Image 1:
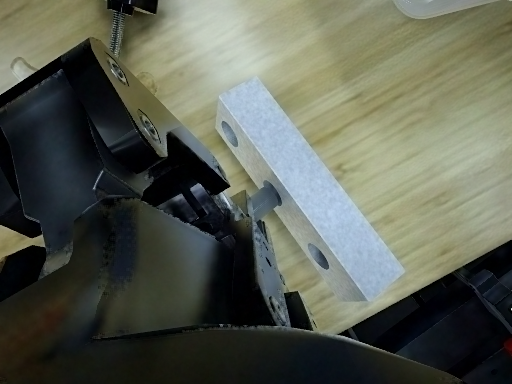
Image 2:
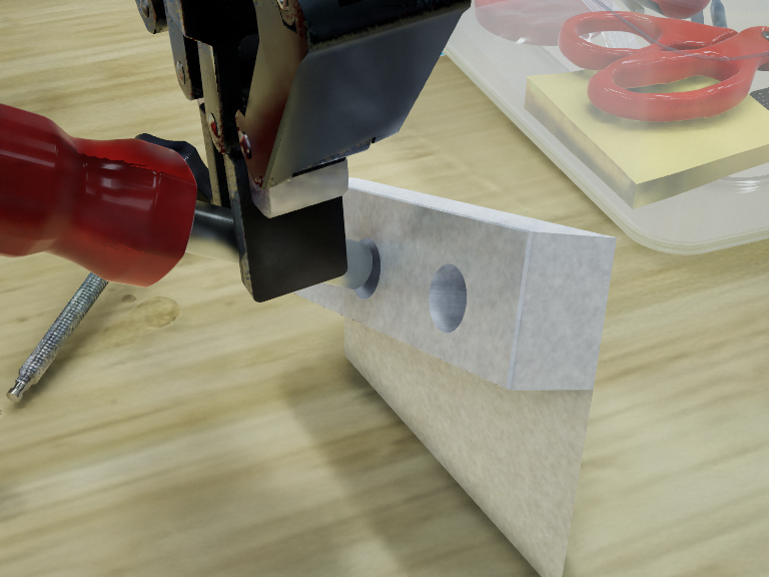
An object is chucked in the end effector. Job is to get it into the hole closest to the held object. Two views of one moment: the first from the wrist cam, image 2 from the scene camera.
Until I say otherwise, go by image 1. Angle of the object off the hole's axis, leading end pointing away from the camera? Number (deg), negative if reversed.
10.3
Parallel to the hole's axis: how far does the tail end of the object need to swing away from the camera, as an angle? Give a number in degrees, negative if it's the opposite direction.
10.3
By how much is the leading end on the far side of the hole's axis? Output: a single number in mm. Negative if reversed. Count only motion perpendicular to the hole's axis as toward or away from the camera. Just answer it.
-0.6
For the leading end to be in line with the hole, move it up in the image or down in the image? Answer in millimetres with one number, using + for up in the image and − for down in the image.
0.6
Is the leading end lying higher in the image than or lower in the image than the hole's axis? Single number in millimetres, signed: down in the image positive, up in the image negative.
0.6
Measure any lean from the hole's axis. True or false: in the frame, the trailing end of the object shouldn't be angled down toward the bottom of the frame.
True
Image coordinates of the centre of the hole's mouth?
(272, 193)
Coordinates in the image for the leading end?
(269, 196)
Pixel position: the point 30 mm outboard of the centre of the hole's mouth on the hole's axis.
(219, 228)
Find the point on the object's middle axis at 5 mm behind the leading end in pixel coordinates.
(262, 202)
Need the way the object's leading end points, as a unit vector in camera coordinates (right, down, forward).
[0.70, -0.55, 0.46]
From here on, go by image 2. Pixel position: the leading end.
(358, 266)
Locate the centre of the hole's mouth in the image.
(365, 268)
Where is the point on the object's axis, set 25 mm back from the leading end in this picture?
(269, 244)
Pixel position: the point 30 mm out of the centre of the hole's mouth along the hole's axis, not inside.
(246, 262)
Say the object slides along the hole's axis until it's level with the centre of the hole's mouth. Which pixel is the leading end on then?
(366, 266)
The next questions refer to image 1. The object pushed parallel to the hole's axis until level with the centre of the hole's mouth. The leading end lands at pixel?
(273, 194)
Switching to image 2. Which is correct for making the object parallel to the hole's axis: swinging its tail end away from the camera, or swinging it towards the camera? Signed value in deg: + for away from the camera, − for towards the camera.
7.8
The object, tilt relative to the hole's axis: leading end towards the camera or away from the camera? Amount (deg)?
7.8 degrees away
